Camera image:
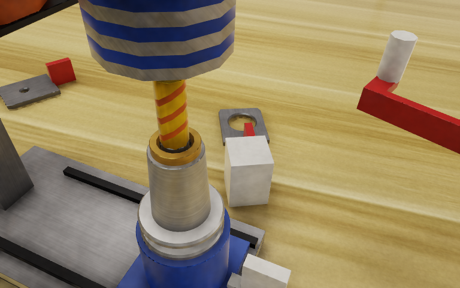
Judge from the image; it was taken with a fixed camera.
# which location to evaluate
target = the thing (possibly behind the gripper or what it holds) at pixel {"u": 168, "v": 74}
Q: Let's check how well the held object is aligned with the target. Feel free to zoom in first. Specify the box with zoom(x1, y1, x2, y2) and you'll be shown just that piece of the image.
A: zoom(60, 0, 250, 190)
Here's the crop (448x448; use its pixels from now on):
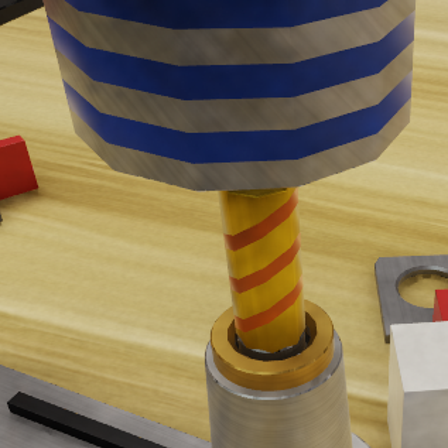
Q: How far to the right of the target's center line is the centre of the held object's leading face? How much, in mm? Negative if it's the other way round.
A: -0.6
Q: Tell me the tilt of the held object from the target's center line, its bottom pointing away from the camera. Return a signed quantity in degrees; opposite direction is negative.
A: -1
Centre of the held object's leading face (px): [247, 110]
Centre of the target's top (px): [257, 176]
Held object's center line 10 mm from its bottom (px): [240, 41]
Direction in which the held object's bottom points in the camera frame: [-0.04, 0.76, 0.65]
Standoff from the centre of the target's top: 10.9 mm
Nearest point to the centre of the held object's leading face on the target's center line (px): [251, 110]
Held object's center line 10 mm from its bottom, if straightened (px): [240, 41]
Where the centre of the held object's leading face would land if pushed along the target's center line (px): [253, 176]
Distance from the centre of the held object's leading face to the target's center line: 0.6 mm
